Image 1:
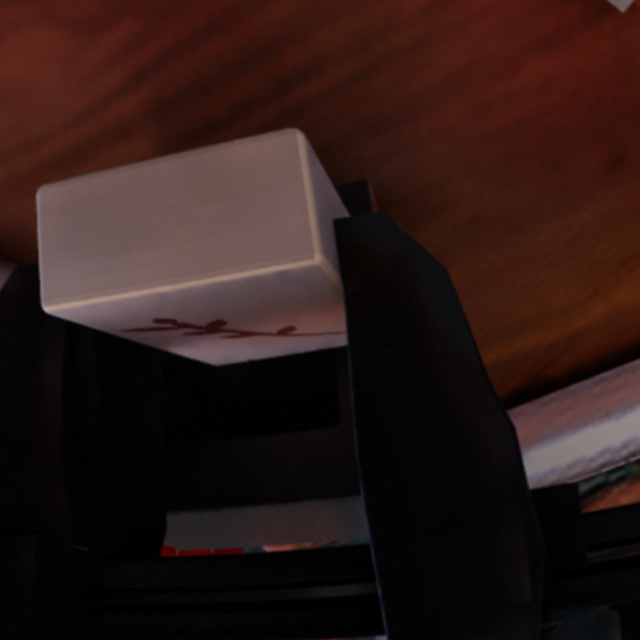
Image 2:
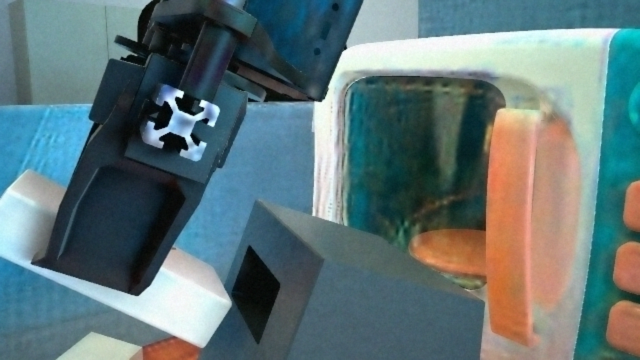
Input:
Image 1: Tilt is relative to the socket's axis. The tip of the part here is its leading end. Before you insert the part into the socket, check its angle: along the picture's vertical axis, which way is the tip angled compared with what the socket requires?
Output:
Up

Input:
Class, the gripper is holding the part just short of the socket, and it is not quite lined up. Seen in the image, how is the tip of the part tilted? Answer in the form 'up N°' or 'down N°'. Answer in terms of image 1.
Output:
up 14°

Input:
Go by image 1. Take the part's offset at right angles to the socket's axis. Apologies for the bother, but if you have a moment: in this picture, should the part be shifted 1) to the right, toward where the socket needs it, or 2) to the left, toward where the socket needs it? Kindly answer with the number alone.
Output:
2

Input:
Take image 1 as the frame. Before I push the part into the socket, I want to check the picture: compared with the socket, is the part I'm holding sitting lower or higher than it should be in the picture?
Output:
higher

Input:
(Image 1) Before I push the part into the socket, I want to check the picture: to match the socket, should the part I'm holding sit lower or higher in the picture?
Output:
lower
